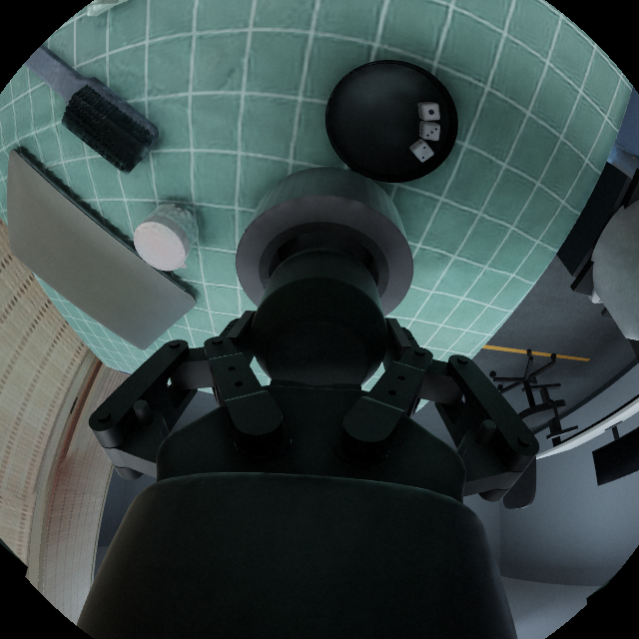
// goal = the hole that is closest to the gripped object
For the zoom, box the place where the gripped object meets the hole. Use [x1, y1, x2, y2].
[190, 160, 440, 410]
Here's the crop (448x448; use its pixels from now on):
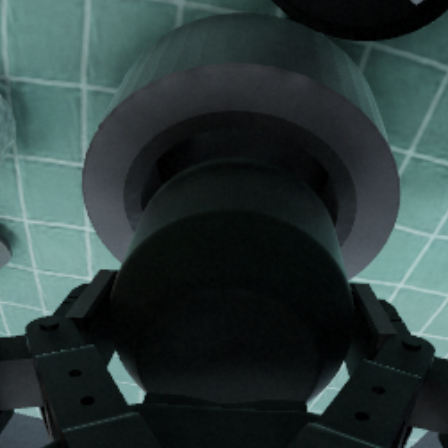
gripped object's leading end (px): [235, 258]
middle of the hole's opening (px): [239, 213]
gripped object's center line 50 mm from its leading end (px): [230, 331]
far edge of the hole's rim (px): [233, 276]
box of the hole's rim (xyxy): [141, 128, 338, 277]
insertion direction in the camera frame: [0.07, -0.77, 0.63]
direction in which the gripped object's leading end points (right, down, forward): [0.04, -0.45, 0.89]
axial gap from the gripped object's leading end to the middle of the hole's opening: 19 mm
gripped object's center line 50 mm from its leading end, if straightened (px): [225, 378]
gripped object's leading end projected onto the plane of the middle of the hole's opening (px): [238, 224]
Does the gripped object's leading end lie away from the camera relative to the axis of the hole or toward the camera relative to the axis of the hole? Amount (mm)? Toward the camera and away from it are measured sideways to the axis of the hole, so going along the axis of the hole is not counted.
away, 6 mm
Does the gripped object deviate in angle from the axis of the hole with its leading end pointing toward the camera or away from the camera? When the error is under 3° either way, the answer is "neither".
away
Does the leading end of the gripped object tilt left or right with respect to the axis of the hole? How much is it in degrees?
left, 0.3°
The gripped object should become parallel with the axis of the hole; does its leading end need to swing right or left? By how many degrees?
right, 0.3°
